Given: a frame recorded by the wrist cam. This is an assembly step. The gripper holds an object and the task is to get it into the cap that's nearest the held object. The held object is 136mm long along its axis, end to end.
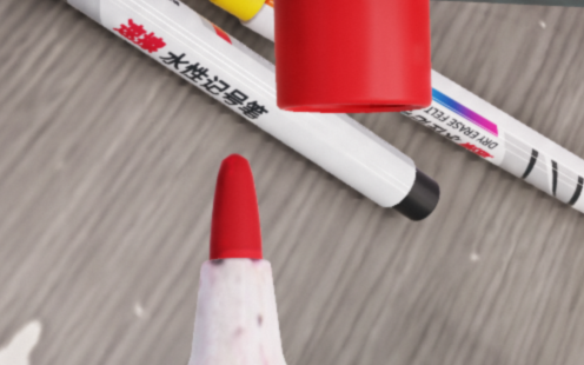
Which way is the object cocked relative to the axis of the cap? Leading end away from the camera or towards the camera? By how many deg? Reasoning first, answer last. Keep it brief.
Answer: If it were straight, the object would be seen about 89° from end-on
It's seen about 77° from end-on
Its back end leans 89 - 77 = 12° towards the camera, so its leading end points away from the camera
Answer: away, 12°

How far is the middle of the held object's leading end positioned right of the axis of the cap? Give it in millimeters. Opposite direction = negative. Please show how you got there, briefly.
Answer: Leading end at x=235, y=154, cap at x=353, y=108
Gap along the axis ≈ 3.1 mm
Pushed straight in, it lands at x=234, y=108
Its miss has a component of 118.5 px left
Scale that way ≈ 14.46 px/mm
Offset = 118.5 / 14.46 = 8.2 mm
Answer: -8.2

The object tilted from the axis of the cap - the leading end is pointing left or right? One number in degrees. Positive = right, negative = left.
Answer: -1
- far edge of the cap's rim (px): x=349, y=112
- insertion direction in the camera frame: [-0.01, -0.98, 0.19]
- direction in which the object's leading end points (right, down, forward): [-0.02, -0.92, 0.40]
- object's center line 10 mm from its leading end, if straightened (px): x=235, y=308
